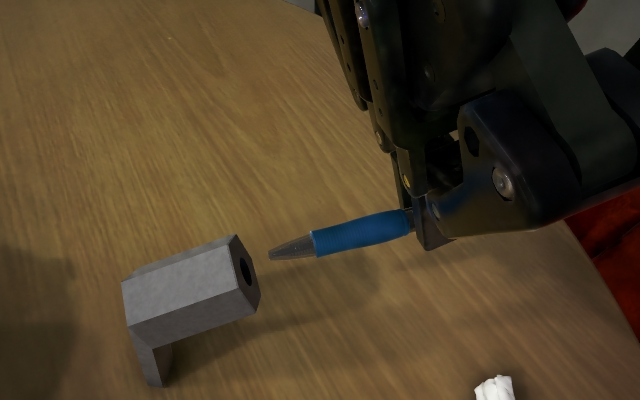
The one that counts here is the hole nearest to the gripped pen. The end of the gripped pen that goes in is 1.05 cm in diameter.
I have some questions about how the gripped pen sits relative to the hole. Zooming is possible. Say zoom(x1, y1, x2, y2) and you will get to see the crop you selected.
zoom(210, 190, 390, 370)
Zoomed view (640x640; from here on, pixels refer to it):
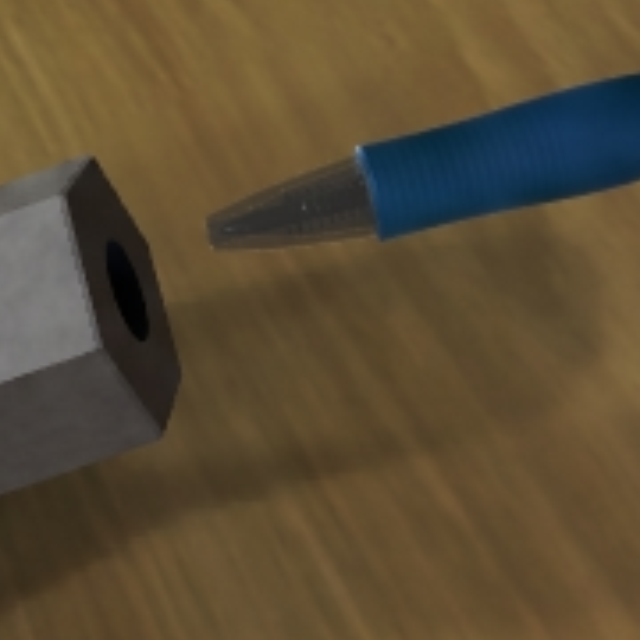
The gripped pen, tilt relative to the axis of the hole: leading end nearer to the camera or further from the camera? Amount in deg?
14° nearer
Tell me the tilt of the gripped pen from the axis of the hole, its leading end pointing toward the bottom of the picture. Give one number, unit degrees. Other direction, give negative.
-6
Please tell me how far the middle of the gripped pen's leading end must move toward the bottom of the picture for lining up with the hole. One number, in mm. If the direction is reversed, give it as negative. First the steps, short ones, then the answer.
Leading end at (207, 234), hole at (127, 290)
Gap along the axis ≈ 10.8 mm
Pushed straight in, it lands at (109, 269)
Its miss has a component of 25.9 px toward the top of the picture
Scale that way ≈ 9.69 px/mm
Offset = 25.9 / 9.69 = 2.7 mm
So: 2.7
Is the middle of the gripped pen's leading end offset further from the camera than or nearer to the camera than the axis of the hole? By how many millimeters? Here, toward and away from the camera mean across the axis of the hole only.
4.2 mm nearer
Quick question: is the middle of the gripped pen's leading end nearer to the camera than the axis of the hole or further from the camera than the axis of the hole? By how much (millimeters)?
4.2 mm nearer
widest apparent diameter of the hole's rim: 108 px
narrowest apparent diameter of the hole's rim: 28 px
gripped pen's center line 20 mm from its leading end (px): (395, 188)
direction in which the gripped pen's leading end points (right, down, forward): [-0.96, 0.22, -0.19]
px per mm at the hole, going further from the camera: 2.5
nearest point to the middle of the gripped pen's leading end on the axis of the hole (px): (223, 256)
